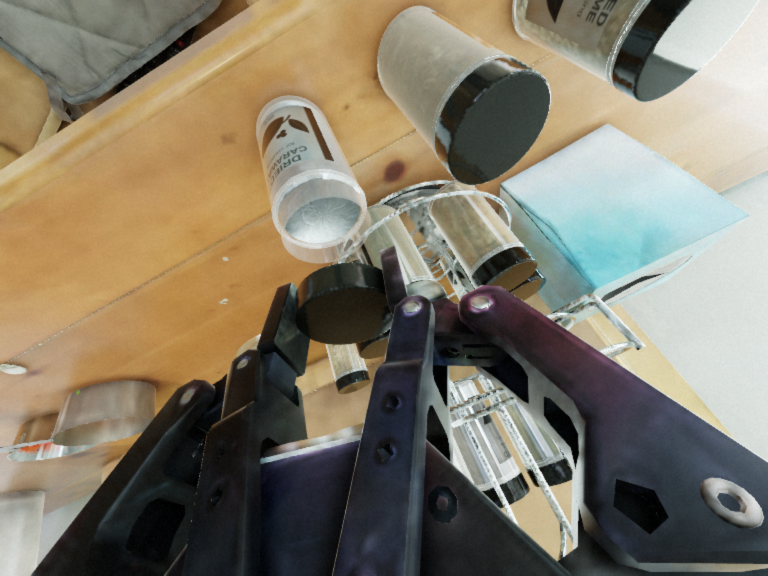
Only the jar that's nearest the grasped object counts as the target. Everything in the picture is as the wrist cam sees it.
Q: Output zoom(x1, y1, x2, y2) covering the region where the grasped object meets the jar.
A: zoom(260, 150, 480, 370)
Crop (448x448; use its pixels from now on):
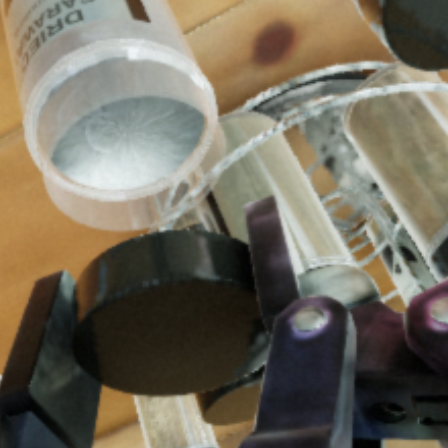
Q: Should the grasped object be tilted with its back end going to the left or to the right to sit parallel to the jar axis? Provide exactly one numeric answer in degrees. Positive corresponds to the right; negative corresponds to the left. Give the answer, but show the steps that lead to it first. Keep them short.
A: Leading end at [176, 298]
10 mm back along its center line: [181, 336]
If it were straight, that would be at [189, 336]
The difference has a component of 7.8 px to the left
At about 4.79 px/mm, that's 7.8 / 4.79 = 1.6 mm
Its back end leans asin(1.6 / 10) = 9° that way, so its leading end points to the right
=> 9
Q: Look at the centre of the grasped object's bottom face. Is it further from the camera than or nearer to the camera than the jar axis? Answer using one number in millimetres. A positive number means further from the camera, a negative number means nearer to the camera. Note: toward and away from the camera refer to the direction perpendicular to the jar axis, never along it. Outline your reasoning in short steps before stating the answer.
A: Leading end at [176, 298], jar at [139, 169]
Gap along the axis ≈ 24.2 mm
Pushed straight on, it lands at [149, 218]
Its miss has a component of 49.9 px further from the camera
Scale that way ≈ 3.0 px/mm
Offset = 49.9 / 3.0 = 16.6 mm
=> 16.6
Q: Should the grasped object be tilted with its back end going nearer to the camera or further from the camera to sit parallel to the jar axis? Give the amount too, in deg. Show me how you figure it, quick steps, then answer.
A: Leading end at [176, 298]
10 mm back along its center line: [181, 336]
If it were straight, that would be at [189, 336]
The difference has a component of 2.4 px nearer to the camera
At about 2.21 px/mm, that's 2.4 / 2.21 = 1.1 mm
Its back end leans asin(1.1 / 10) = 6° that way, so its leading end points further from the camera
=> further, 6°
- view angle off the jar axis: 45°
